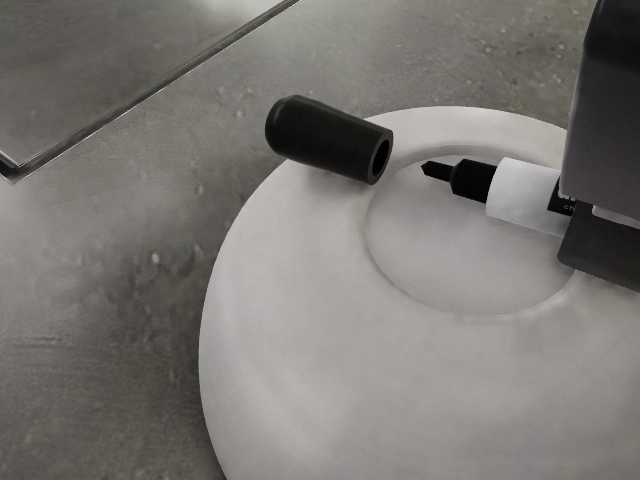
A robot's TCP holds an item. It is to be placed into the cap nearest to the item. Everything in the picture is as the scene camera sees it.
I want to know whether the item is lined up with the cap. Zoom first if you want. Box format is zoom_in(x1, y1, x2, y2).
zoom_in(290, 60, 500, 270)
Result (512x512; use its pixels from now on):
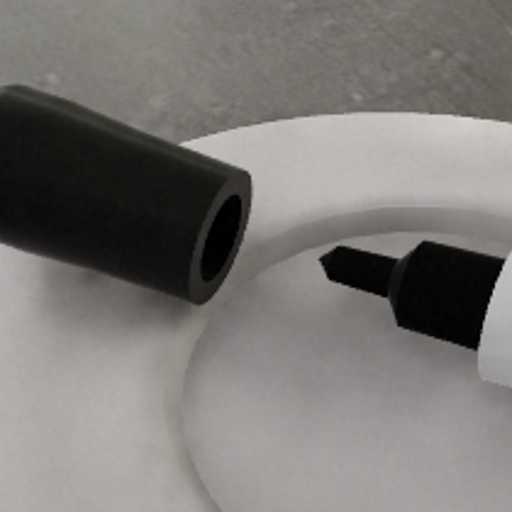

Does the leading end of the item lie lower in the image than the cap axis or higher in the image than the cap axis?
higher

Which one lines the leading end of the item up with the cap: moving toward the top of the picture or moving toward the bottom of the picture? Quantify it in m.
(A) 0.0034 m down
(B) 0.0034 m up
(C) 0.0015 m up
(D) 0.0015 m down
D

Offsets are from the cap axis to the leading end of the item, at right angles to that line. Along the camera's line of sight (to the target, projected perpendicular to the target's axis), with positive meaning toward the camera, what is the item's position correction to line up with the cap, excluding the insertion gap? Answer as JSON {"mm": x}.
{"mm": -4.1}

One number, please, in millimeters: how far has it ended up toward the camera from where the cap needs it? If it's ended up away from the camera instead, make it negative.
+4.1 mm

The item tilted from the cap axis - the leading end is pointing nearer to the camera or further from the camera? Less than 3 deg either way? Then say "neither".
further

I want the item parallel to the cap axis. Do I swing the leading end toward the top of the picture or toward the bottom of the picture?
up

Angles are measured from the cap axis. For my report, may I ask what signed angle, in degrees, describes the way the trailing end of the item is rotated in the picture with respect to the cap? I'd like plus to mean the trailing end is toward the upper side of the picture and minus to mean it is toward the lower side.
+4°
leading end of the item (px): (318,258)
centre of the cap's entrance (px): (221,238)
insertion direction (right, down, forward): [-0.87, -0.36, 0.34]
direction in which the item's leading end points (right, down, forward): [-0.85, -0.30, 0.43]
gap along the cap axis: 0.0125 m
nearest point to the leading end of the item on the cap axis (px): (321,274)
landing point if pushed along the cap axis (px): (215,222)
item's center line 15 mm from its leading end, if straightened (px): (448,304)
